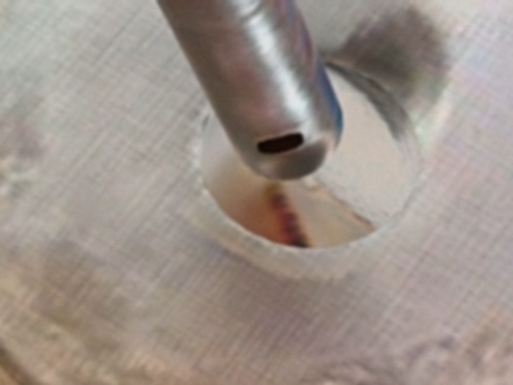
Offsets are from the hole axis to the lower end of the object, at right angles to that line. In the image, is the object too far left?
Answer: Yes
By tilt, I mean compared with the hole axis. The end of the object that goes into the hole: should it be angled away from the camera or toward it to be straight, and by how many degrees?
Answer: Toward the camera, 16.0°
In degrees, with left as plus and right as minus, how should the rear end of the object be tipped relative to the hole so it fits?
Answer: -9.9°
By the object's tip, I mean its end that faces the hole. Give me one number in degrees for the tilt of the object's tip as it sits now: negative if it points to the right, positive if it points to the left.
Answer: -9.9°
